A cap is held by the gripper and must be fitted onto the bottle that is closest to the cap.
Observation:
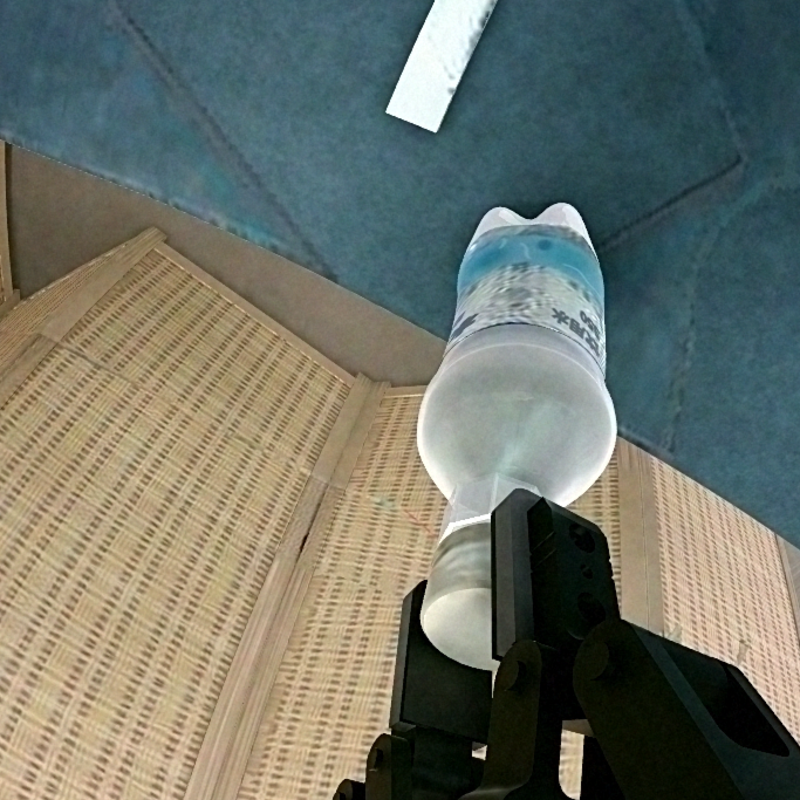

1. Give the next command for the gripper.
Swing the cap's rear end 4° to the far side, pivoting on its leading end. Shift the cap 2.5 mm left. Then guide it straight on.
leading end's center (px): [500, 573]
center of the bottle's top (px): [492, 552]
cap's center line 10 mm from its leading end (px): [495, 607]
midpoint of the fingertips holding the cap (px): [492, 581]
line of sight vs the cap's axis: 48°
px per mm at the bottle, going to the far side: 2.7
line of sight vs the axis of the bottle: 51°
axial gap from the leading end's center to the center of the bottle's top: 5.1 mm
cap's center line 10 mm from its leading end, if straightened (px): [496, 609]
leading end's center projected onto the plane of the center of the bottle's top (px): [502, 556]
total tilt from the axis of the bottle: 5°
